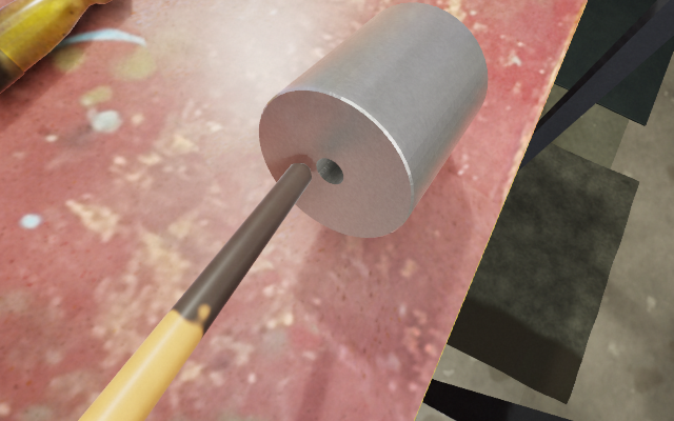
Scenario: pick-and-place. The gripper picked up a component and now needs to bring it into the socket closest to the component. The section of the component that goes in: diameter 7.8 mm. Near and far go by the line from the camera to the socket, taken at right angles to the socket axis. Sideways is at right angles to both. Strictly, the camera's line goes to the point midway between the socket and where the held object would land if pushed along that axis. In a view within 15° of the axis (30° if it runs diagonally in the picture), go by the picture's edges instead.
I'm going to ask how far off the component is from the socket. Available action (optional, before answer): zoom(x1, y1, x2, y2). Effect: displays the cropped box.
zoom(200, 110, 380, 290)
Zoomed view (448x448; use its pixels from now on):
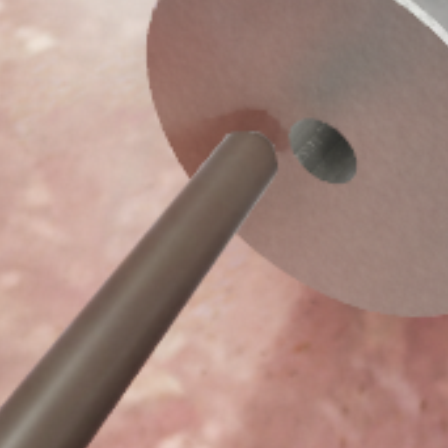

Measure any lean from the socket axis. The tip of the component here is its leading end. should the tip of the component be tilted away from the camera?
no

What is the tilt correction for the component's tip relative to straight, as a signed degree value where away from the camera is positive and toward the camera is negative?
-5°

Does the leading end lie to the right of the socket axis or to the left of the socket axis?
Left

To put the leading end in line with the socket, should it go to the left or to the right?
Right

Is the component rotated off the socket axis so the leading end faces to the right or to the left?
Left
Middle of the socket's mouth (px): (322, 151)
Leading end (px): (258, 146)
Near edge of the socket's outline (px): (341, 133)
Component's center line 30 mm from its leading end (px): (107, 342)
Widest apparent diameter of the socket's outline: 80 px
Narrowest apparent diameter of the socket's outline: 50 px
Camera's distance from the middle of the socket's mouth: 12.3 cm
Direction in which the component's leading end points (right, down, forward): [0.41, -0.65, 0.64]
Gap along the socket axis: 4 mm
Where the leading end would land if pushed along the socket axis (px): (280, 123)
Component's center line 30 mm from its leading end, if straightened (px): (76, 331)
